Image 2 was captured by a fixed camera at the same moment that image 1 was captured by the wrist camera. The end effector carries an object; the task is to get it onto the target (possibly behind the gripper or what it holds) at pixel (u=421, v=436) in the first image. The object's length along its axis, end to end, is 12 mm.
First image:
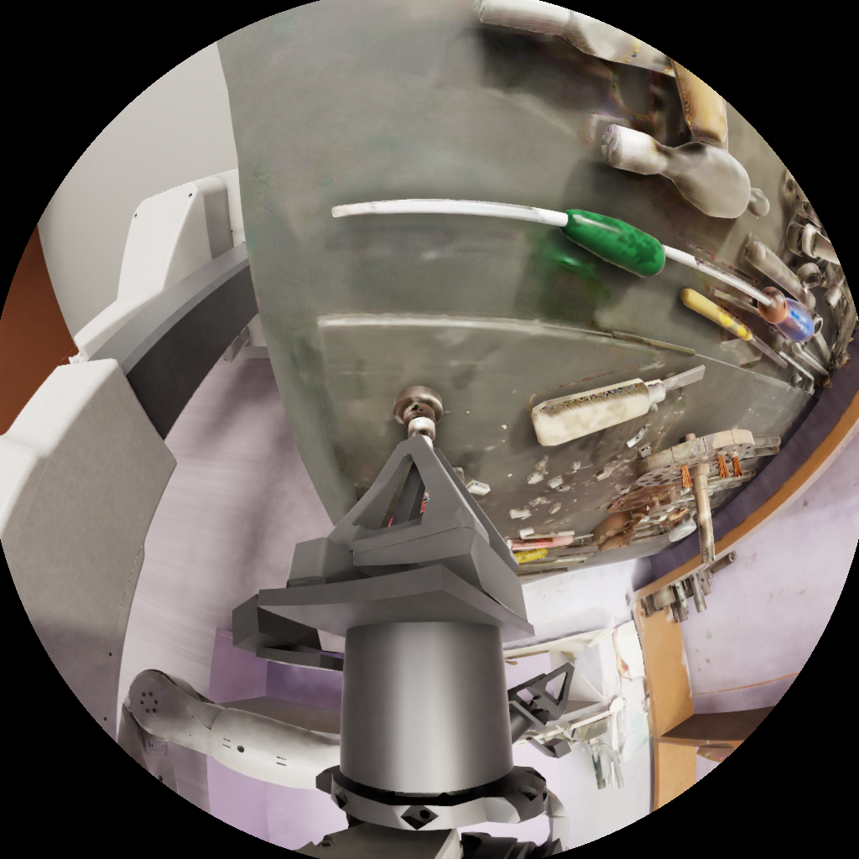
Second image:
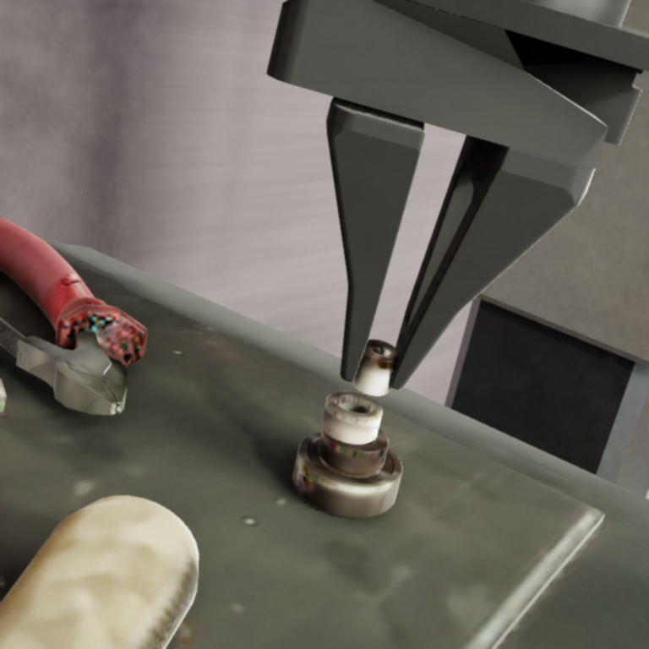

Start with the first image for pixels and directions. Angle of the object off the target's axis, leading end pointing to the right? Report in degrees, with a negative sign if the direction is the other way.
-3

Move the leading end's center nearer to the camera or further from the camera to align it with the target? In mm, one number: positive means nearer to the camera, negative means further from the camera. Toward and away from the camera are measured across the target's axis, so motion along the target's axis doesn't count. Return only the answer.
-2.9

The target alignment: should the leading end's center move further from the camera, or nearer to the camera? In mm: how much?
Further, 2.9 mm

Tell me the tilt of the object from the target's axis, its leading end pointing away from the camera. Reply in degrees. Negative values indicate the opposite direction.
7
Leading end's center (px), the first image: (421, 441)
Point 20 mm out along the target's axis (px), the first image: (421, 464)
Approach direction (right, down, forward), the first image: [-0.03, -0.73, 0.68]
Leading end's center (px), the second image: (368, 386)
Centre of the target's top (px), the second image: (355, 402)
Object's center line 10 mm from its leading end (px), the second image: (379, 354)
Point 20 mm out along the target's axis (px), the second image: (370, 336)
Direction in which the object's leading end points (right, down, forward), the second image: [-0.26, 0.85, 0.45]
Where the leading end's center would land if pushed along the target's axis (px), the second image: (364, 407)
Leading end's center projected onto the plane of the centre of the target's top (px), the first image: (421, 433)
